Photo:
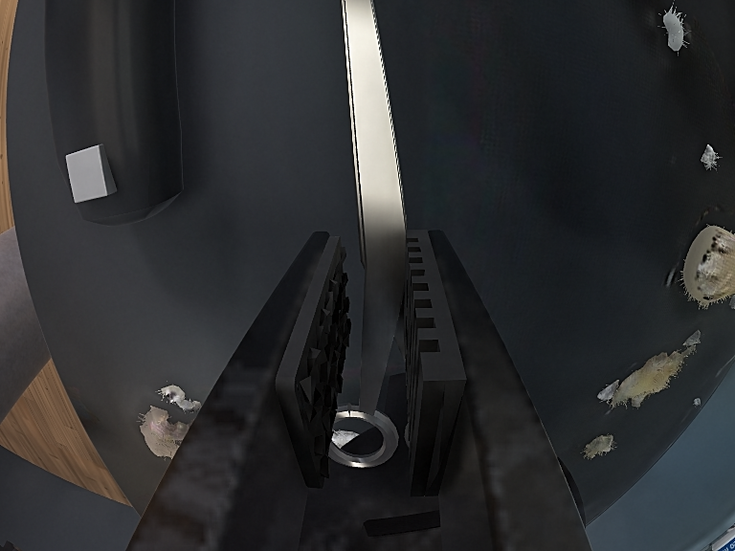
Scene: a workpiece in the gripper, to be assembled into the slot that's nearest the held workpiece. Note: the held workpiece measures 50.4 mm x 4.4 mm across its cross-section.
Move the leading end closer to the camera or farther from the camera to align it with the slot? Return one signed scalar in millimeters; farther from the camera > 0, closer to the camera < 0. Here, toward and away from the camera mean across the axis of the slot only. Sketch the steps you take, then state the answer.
Leading end at [404, 463], slot at [443, 517]
Gap along the axis ≈ 11.7 mm
Pushed straight in, it lands at [405, 480]
Its miss has a component of 37.9 px farther from the camera
Scale that way ≈ 2.56 px/mm
Offset = 37.9 / 2.56 = 14.8 mm
So: -14.8

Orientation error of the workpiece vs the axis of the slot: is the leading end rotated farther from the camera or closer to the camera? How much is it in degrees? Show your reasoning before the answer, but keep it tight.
If it were straight, the workpiece would be seen about 32° from end-on
It's seen about 32° from end-on
Its tail end leans 32 - 32 = 0°
So: 0°

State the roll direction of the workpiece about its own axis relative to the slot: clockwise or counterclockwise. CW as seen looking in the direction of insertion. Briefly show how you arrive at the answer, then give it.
Across its leading end, its midline runs from [348, 465] to [459, 459]
Matched to the slot, that would run from [348, 470] to [458, 454]
So it's rolled about 6° clockwise
So: clockwise

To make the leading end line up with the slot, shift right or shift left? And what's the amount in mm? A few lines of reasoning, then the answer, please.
Leading end at [404, 463], slot at [443, 517]
Gap along the axis ≈ 11.7 mm
Pushed straight in, it lands at [405, 480]
Its miss has a component of 38.6 px left
Scale that way ≈ 3.03 px/mm
Offset = 38.6 / 3.03 = 12.7 mm
So: 12.7 mm right

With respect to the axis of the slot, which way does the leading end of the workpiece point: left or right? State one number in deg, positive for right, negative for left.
0
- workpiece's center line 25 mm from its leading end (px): [399, 415]
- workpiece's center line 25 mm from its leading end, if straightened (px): [400, 416]
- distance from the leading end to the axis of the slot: 19.5 mm
